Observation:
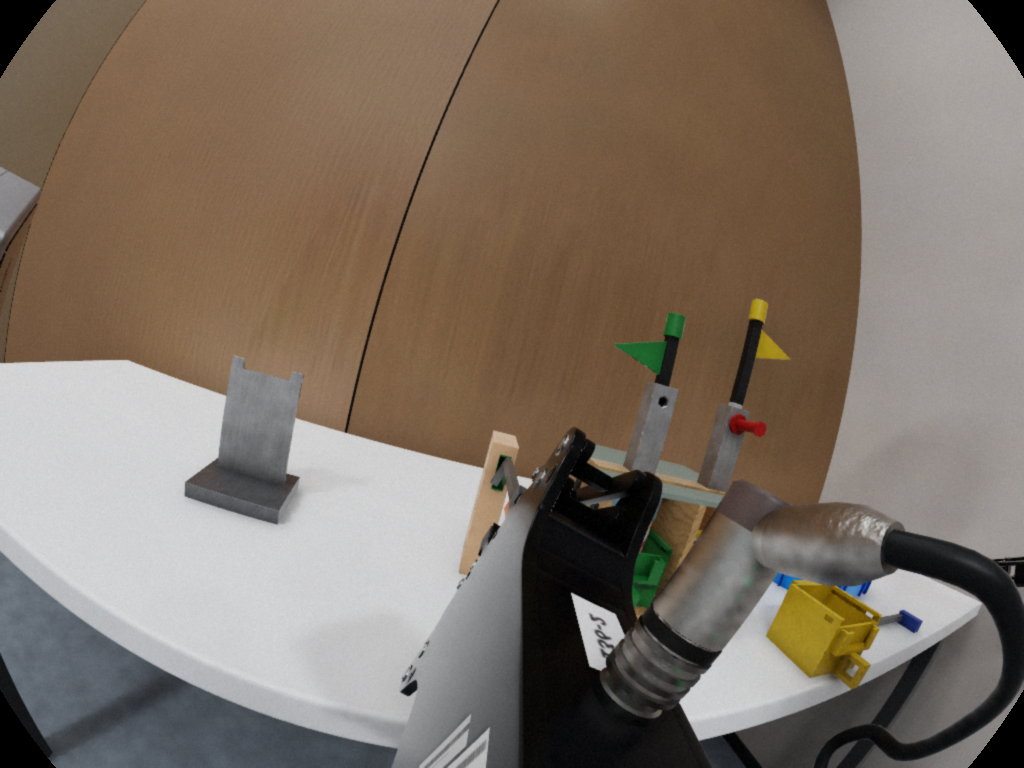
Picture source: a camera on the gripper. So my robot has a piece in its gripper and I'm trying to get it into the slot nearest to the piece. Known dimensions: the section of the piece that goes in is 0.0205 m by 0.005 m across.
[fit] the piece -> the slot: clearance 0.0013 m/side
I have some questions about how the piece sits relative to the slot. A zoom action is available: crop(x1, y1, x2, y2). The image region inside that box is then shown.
crop(450, 420, 550, 520)
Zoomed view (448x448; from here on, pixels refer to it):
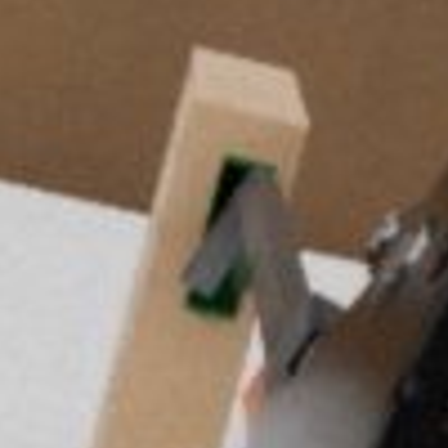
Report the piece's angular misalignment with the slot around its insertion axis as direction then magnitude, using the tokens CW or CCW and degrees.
CW 18
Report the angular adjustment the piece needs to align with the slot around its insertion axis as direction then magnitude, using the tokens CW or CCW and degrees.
CCW 18
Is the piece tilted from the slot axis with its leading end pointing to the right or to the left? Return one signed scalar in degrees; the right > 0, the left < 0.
-1
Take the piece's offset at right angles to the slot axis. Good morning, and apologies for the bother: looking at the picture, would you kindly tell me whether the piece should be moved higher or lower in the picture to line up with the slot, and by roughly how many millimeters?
Lower, by 2.3 mm
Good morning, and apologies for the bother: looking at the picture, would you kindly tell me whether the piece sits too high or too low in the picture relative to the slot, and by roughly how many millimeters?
Too high, by 2.3 mm
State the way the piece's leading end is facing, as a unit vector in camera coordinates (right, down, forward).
[-0.06, -0.03, 1.00]
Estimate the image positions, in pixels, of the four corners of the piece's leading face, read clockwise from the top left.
[253, 164], [281, 181], [207, 291], [180, 274]
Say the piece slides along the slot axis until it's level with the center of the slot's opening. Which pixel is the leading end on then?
[230, 224]
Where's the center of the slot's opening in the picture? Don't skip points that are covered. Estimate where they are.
[230, 238]
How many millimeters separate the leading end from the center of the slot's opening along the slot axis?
Hard to tell from nearly end-on: roughly 0 to 12 mm. A side view would settle it.
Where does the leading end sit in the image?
[230, 228]
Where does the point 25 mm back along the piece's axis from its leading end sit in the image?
[236, 271]
